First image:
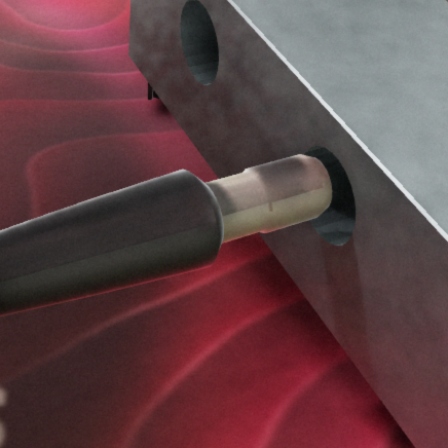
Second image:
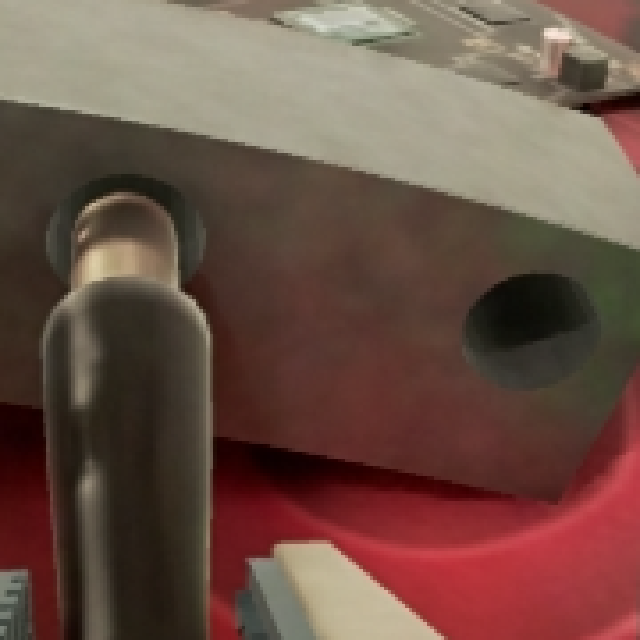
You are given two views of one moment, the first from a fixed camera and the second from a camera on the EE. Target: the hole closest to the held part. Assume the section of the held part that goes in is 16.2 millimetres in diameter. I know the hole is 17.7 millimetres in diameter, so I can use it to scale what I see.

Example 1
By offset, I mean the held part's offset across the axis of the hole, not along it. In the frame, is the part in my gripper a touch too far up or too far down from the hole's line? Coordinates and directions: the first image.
up

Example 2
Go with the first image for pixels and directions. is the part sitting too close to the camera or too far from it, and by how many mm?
too close to the camera, 1.5 mm

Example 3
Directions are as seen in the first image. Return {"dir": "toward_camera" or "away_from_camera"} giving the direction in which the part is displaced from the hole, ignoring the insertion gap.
{"dir": "toward_camera"}
